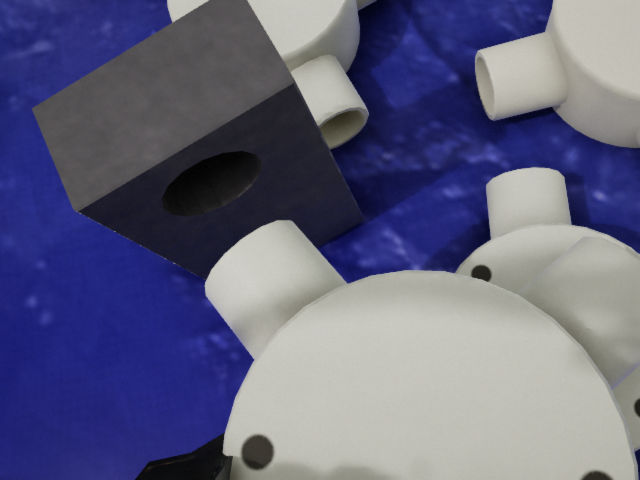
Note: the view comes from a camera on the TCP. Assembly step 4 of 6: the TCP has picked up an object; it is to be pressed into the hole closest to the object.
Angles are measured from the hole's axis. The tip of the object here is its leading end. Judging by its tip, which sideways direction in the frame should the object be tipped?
Right
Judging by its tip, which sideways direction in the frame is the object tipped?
Left
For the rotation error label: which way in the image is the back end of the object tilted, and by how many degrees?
Right, 11.6°
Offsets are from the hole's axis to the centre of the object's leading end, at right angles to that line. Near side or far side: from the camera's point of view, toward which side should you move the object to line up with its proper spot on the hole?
Far side
